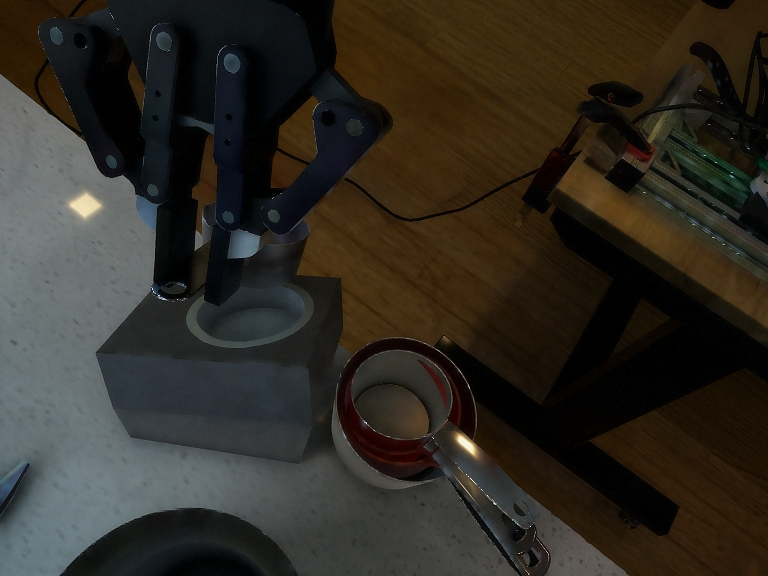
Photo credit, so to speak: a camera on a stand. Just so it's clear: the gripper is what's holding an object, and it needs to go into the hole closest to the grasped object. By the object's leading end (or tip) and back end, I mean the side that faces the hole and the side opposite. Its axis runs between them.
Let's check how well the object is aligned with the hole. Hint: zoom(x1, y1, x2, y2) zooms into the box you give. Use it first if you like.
zoom(150, 170, 370, 390)
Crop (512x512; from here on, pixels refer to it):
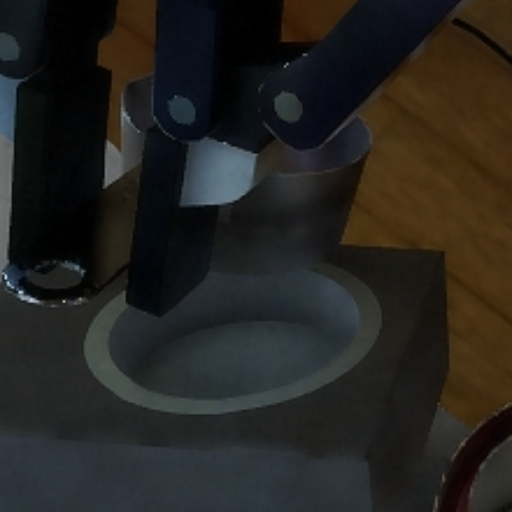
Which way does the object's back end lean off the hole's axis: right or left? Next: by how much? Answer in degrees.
Right, 14°
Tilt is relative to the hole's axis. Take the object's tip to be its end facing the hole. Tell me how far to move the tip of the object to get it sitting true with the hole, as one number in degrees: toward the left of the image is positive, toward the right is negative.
-14°
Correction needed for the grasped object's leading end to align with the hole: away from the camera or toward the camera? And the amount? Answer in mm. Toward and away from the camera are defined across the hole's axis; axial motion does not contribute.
Toward, 26 mm
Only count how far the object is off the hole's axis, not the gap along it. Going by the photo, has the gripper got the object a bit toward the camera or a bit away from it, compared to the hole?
A bit away from the camera, 26 mm.
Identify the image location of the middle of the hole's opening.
(235, 326)
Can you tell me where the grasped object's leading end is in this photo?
(234, 222)
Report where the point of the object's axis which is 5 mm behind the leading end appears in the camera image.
(236, 203)
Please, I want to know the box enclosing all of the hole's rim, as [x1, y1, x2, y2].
[108, 264, 359, 398]
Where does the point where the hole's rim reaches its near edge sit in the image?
(244, 397)
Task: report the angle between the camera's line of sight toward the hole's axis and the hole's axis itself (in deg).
58°
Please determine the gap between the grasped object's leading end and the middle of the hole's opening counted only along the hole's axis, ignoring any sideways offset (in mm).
13 mm
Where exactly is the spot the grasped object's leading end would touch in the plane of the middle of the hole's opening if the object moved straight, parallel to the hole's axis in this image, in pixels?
(240, 268)
